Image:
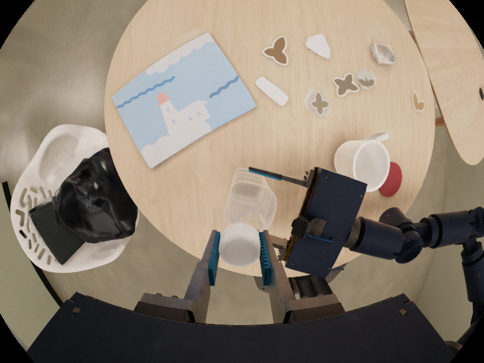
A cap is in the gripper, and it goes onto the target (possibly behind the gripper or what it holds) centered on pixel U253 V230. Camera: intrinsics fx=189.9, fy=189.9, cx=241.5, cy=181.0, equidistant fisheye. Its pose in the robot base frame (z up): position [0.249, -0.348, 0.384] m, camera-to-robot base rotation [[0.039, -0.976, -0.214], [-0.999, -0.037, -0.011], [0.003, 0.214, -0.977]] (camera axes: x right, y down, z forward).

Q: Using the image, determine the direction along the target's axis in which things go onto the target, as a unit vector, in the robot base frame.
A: [0.00, 0.00, -1.00]
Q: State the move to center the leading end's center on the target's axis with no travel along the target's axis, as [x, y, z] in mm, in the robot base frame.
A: [-4.1, -13.1, 0.0]
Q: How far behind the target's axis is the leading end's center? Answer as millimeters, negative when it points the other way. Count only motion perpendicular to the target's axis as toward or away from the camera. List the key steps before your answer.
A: Leading end at x=240, y=237, target at x=253, y=230
Gap along the axis ≈ 21.3 mm
Pushed straight on, it lands at x=240, y=226
Its miss has a component of 5.0 px toward the viewer
Scale that way ≈ 0.92 px/mm
Offset = 5.0 / 0.92 = 5.4 mm
Final answer: -5.4
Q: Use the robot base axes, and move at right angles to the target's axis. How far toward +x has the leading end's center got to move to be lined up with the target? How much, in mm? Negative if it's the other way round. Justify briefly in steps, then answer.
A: Move to the right ≈ 12.6 mm, along [0.10, -0.99, 0.00]
Move away from the viewer ≈ 5.4 mm, along [-0.99, -0.10, 0.00]
x: 12.6 × 0.1 + 5.4 × -0.99 = -4.1 mm
Final answer: -4.1
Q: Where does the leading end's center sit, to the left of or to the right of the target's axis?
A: left
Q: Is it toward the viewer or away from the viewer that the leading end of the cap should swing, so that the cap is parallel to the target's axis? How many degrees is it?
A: 4° away
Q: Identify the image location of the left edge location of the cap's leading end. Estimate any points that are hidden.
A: x=221, y=238
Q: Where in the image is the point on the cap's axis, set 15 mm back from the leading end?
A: x=240, y=247
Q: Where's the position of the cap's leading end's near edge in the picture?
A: x=238, y=221
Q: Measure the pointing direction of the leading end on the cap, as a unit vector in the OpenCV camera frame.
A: [-0.01, -0.29, 0.96]
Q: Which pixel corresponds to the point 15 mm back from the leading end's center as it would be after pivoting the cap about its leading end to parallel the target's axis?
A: x=239, y=246
